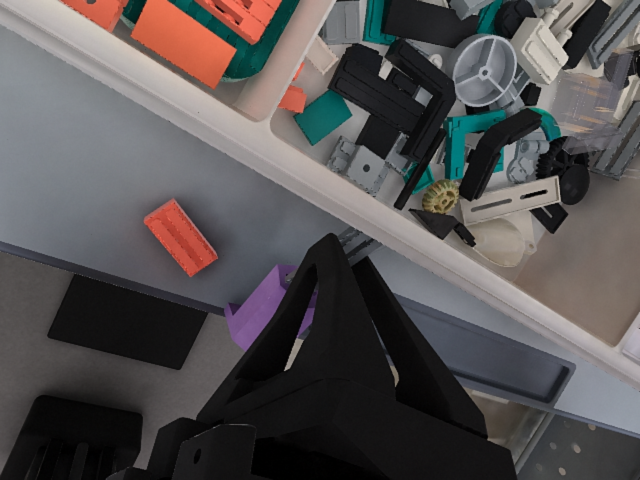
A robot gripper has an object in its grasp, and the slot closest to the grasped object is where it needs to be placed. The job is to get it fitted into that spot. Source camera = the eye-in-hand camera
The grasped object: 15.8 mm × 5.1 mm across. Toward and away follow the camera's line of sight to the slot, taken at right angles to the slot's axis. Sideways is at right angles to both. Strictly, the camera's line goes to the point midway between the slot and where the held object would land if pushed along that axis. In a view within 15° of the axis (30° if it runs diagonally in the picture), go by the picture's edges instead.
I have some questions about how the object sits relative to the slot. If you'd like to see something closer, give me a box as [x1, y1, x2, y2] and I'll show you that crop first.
[200, 140, 380, 320]
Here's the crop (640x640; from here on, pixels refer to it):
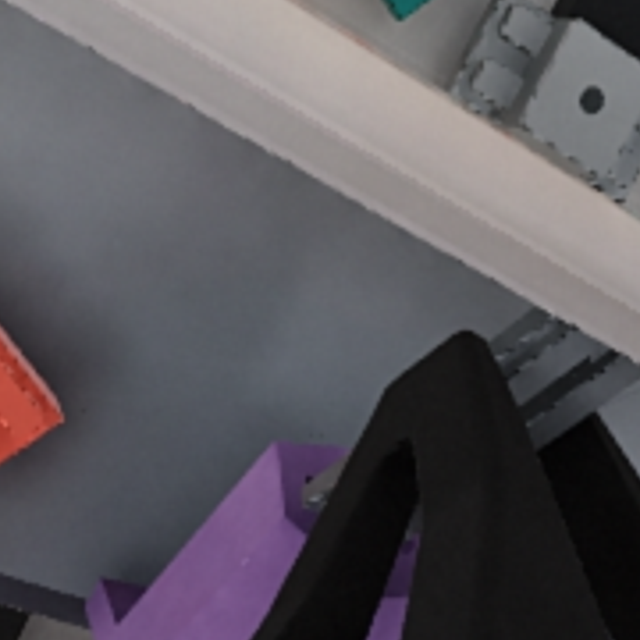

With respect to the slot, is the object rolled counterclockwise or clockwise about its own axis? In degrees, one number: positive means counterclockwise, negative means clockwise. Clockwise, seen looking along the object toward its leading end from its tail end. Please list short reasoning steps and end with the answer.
Across its leading end, its midline runs from (351, 503) to (354, 537)
Matched to the slot, that would run from (353, 504) to (351, 536)
So it's rolled about 10° counterclockwise
Answer: 10

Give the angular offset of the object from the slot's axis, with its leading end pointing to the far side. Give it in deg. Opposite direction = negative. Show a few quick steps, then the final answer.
If it were straight, the object would be seen about 61° from end-on
It's seen about 49° from end-on
Its tail end leans 61 - 49 = 12° to the near side, so its leading end points to the far side
Answer: 12

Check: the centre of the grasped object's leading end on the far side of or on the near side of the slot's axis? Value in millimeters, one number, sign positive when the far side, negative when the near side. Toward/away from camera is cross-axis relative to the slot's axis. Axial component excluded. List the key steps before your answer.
Leading end at (352, 520), slot at (362, 517)
Gap along the axis ≈ 1.3 mm
Pushed straight in, it lands at (346, 527)
Its miss has a component of 17.9 px to the near side
Scale that way ≈ 3.83 px/mm
Offset = 17.9 / 3.83 = 4.7 mm
Answer: -4.7

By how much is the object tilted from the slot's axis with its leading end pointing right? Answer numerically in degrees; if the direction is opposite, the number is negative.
-9

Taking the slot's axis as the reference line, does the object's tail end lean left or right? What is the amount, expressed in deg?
9° right

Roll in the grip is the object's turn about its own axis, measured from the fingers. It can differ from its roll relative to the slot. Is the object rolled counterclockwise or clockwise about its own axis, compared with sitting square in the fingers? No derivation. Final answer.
Counterclockwise
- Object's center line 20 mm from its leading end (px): (458, 443)
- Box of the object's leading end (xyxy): [301, 487, 401, 547]
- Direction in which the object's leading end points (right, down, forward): [-0.64, 0.52, 0.56]
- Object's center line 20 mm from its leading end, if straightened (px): (452, 410)
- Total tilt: 15°
